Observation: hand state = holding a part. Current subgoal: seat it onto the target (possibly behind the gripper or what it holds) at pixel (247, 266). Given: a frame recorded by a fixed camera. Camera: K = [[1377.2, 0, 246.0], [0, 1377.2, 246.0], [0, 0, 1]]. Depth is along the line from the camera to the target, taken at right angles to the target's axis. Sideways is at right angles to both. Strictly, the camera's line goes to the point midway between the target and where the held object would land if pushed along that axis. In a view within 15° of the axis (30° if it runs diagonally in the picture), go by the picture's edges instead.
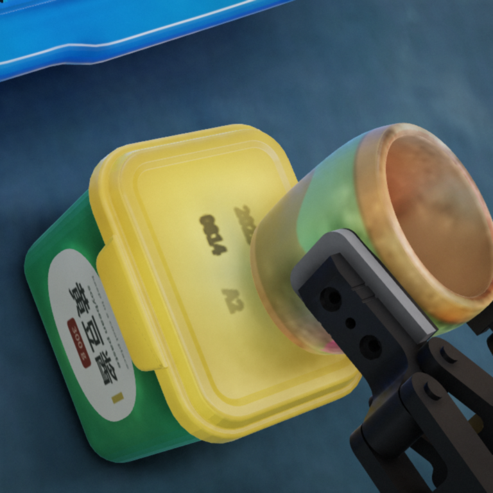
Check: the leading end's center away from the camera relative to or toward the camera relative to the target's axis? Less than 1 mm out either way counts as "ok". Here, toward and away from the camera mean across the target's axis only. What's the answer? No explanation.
Away
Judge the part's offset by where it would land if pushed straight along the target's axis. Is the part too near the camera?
No
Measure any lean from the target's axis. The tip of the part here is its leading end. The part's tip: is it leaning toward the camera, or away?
toward
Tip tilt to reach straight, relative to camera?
14° away from the camera.
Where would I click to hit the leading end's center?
[299, 285]
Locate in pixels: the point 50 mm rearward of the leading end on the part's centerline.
[435, 217]
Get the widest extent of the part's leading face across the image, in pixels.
152 px
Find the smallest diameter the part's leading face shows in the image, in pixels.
84 px
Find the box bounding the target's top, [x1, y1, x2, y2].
[105, 121, 378, 433]
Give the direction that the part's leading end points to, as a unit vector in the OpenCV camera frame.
[-0.72, 0.39, 0.57]
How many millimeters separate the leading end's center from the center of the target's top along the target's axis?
5.0 mm
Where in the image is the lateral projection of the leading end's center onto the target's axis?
[257, 260]
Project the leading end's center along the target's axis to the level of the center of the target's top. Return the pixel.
[289, 290]
